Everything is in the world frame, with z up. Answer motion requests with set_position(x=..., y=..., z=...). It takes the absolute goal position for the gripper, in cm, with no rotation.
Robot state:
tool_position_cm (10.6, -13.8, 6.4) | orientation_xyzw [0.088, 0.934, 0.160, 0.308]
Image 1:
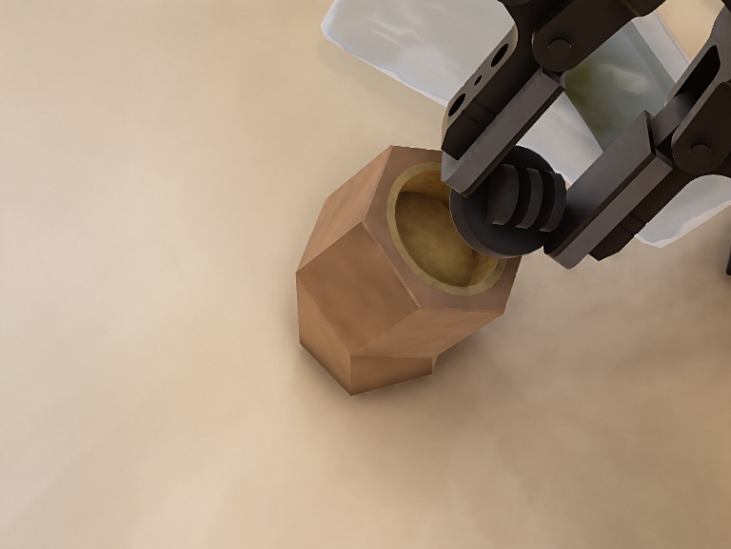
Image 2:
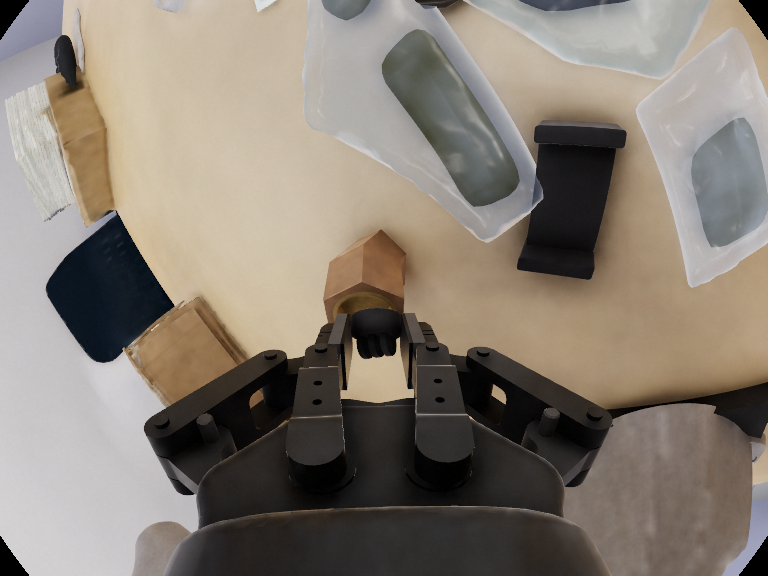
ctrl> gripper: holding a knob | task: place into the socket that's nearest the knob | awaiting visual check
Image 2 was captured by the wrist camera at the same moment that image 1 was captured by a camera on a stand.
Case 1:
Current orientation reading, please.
[0.088, 0.934, 0.160, 0.308]

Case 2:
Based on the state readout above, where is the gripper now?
(10.6, -13.8, 6.4)
